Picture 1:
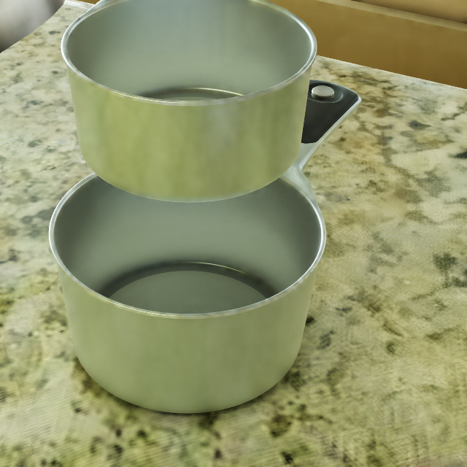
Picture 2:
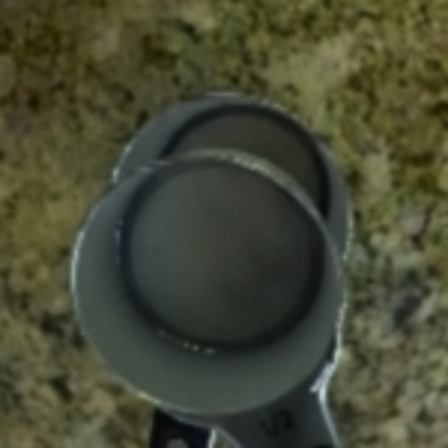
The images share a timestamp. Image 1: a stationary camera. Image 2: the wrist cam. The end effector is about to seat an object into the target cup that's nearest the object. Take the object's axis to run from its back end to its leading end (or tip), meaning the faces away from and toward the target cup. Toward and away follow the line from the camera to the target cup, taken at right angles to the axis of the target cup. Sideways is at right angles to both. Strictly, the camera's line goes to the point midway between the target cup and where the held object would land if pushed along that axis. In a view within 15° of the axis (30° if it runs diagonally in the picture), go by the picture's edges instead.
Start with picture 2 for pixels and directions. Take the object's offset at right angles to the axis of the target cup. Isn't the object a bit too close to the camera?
No
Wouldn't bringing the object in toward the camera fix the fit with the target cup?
Yes
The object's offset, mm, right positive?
3.8 mm
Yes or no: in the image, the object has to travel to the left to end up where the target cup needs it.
Yes
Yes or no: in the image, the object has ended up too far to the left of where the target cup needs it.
No
